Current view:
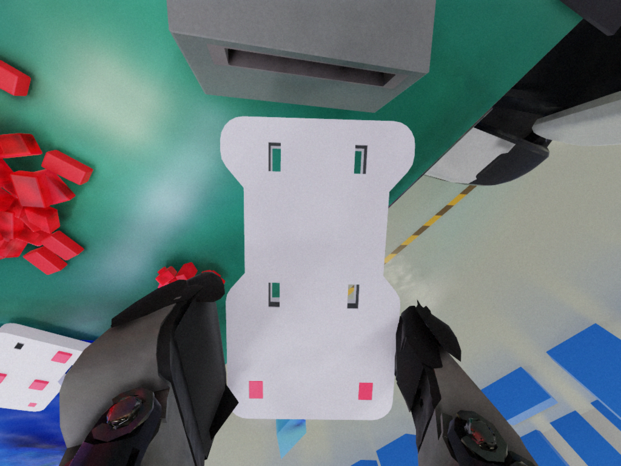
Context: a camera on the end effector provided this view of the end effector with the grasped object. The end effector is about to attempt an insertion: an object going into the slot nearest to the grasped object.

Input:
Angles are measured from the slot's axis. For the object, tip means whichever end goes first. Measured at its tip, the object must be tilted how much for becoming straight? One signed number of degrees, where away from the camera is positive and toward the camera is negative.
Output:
-1.8°
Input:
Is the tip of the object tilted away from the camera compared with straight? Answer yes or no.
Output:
yes
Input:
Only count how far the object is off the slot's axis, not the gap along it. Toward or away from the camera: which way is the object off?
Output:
Toward the camera
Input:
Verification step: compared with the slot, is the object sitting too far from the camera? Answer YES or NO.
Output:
NO
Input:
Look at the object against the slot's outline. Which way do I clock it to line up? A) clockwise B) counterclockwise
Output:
A
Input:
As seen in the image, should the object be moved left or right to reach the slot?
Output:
Left
